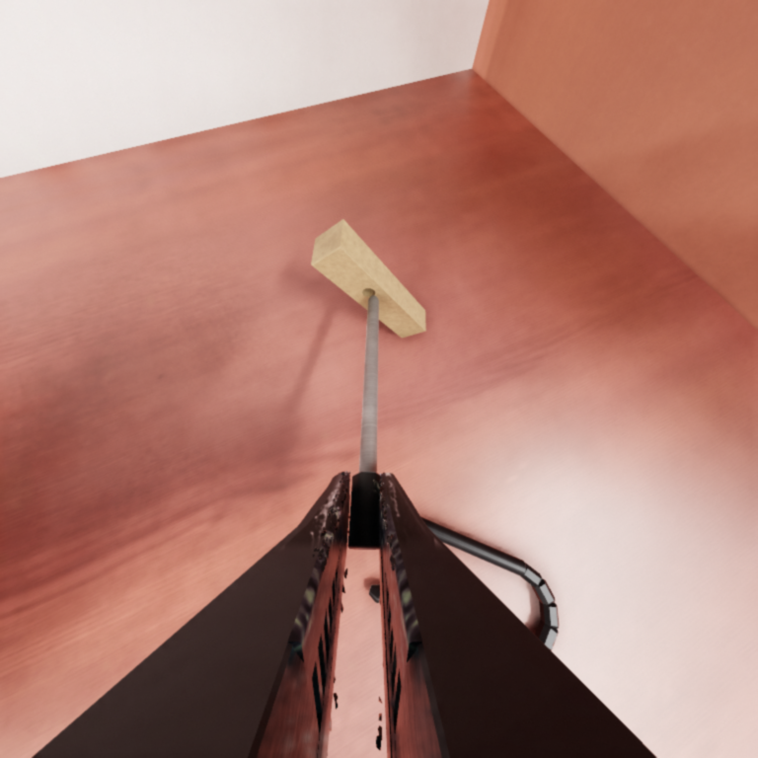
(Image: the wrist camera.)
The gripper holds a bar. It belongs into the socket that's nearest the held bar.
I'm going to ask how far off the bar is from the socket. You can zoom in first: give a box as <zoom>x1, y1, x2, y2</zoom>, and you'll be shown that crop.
<zoom>330, 260, 430, 360</zoom>
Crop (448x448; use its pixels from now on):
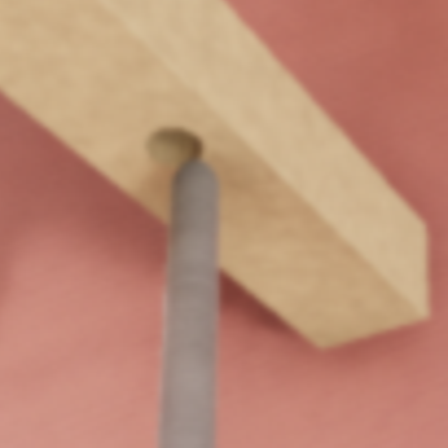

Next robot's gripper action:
Tilt the bar's back end 17° away from the camera, pivoting on its leading end. Move the bar 3 mm left and 1 mm towards the camera. Then push it straight in.

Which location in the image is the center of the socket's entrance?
[174, 147]

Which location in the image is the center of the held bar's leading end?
[195, 173]

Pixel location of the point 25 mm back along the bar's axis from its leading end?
[191, 291]

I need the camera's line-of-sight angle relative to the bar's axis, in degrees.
36

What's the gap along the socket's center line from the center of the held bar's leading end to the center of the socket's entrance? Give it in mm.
3 mm

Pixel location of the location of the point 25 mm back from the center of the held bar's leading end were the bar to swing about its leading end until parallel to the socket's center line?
[186, 326]

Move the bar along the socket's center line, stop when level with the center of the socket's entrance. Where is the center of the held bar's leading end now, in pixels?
[196, 155]

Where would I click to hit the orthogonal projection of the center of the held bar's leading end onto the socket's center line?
[173, 165]
